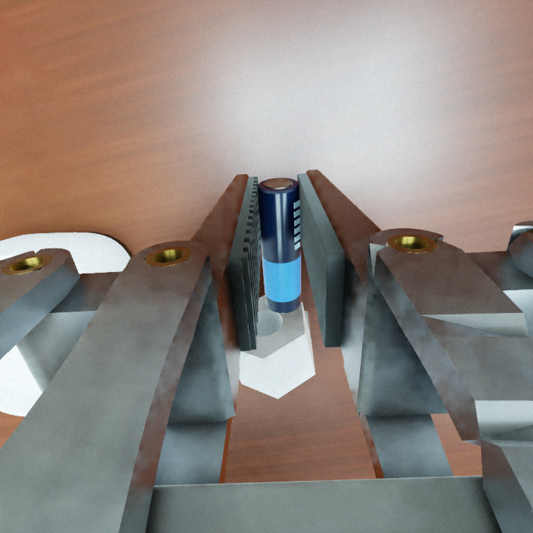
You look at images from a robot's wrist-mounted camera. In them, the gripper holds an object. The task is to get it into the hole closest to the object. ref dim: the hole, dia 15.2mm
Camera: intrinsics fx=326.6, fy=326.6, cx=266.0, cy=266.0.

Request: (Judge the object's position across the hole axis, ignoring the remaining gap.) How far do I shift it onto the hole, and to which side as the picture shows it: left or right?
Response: 9 mm to the left

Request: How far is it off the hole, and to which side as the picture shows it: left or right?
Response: 9 mm to the right

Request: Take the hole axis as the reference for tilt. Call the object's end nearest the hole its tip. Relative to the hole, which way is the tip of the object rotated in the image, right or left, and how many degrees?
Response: Left, 10 degrees

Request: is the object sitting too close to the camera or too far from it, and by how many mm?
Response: too close to the camera, 2 mm

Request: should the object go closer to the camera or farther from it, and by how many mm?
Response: farther from the camera, 2 mm

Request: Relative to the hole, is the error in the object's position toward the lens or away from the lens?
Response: Toward the lens
